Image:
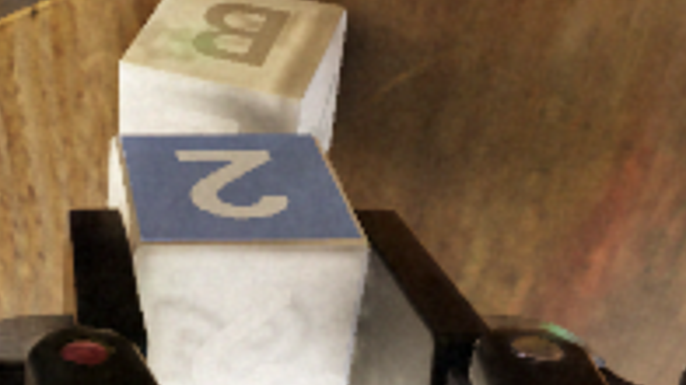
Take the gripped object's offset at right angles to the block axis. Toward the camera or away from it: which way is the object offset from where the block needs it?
Toward
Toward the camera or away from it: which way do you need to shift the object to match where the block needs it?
Away
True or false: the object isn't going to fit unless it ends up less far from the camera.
False
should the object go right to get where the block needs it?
no
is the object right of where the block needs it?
yes
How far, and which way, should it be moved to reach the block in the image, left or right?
5 mm left
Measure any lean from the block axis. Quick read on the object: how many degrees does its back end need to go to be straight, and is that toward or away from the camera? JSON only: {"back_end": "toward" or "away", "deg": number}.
{"back_end": "away", "deg": 18}
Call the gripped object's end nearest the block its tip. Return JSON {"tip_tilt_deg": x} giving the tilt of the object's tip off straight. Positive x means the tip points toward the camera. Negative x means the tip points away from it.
{"tip_tilt_deg": -18}
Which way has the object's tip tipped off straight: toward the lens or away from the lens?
Away from the lens, by 18°.
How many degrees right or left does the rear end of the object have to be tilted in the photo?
22° left.
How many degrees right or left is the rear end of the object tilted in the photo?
22° right.
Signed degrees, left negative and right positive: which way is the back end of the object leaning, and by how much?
+22°
